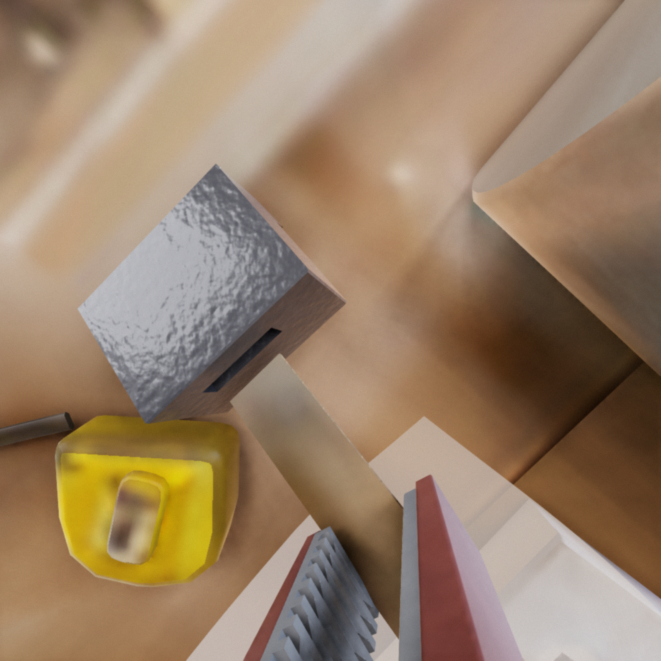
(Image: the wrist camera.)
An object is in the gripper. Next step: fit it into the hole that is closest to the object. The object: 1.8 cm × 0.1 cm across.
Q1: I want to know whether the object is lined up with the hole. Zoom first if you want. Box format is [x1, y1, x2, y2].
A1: [100, 240, 500, 640]
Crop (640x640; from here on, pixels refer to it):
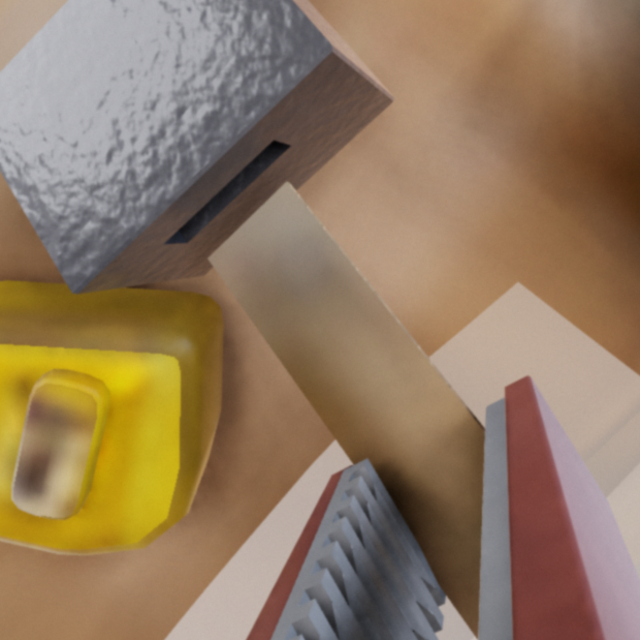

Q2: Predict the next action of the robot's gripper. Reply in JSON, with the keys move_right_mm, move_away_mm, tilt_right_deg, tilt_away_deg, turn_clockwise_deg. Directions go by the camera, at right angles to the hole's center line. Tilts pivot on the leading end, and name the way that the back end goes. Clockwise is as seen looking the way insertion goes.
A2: {"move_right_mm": 0.0, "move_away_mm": -3.6, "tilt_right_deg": -1, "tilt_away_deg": 0, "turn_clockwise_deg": 2}

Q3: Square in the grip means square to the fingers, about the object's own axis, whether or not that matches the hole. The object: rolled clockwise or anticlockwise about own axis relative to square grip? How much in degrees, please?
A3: Anticlockwise, 1°
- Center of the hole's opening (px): (228, 194)
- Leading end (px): (247, 220)
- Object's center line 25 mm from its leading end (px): (346, 352)
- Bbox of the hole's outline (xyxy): [163, 140, 291, 244]
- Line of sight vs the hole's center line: 69°
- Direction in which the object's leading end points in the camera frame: [-0.63, -0.73, 0.28]
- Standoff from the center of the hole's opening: 0.41 cm
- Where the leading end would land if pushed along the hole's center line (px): (233, 200)
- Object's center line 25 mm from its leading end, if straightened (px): (345, 354)
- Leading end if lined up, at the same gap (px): (243, 214)
